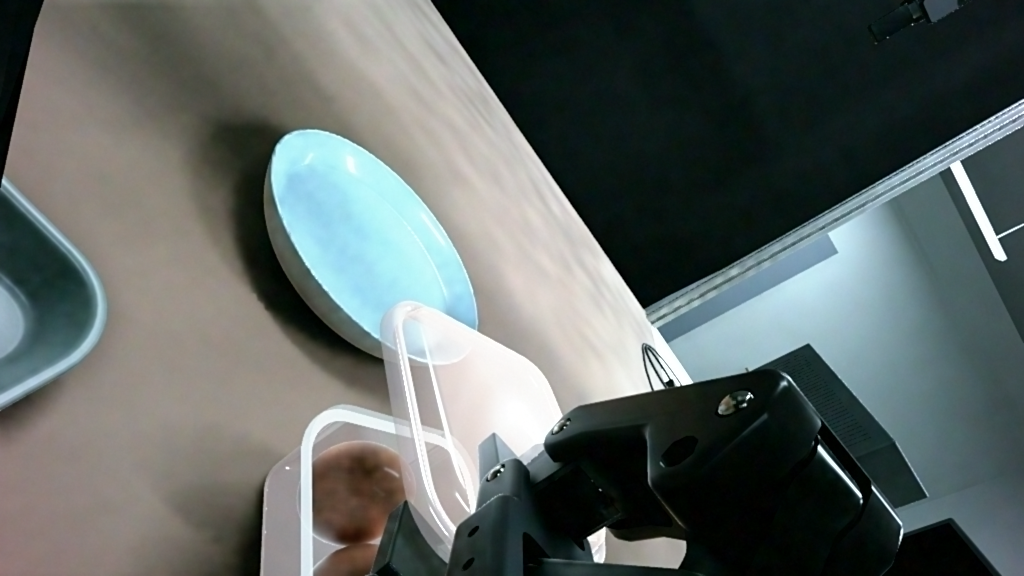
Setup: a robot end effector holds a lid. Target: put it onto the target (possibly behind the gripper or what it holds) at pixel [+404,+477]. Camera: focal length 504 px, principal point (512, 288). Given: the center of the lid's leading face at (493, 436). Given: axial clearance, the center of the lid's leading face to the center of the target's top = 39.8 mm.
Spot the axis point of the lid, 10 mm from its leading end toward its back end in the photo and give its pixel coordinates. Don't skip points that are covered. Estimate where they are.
(512, 423)

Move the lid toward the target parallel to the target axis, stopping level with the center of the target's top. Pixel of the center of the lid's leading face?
(417, 476)

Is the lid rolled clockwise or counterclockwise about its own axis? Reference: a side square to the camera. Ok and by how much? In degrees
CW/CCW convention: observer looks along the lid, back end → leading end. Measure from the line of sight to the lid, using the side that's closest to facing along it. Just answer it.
30.2 degrees clockwise

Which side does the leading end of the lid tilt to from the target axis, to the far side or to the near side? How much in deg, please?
0.3 degrees to the near side

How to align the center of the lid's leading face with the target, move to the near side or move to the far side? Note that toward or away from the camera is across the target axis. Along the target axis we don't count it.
Near side

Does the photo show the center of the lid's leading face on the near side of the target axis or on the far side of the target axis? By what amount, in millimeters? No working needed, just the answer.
6.9 mm to the far side

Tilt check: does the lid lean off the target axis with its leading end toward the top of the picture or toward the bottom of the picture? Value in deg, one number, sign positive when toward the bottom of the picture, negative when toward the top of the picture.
5.6
